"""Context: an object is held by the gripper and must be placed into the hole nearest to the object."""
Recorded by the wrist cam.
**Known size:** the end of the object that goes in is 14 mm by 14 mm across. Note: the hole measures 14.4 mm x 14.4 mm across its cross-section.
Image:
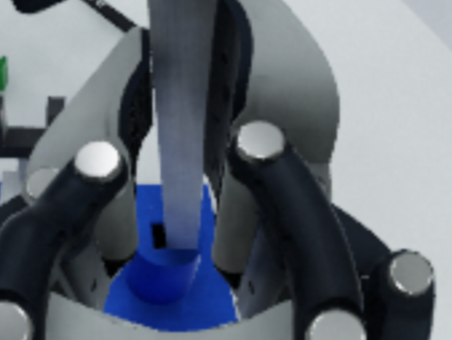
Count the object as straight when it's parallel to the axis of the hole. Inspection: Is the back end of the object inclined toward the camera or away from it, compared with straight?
The back end is inclined 17° toward the camera.
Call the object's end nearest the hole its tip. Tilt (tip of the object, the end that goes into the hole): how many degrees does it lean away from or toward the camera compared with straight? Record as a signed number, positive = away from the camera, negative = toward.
17°
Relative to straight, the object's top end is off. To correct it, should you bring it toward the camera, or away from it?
away
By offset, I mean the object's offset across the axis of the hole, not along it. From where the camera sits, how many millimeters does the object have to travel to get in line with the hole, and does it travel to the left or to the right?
6 mm, to the left
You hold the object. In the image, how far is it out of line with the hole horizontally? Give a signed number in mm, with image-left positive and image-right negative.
-6 mm
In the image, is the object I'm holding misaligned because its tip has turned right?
Yes
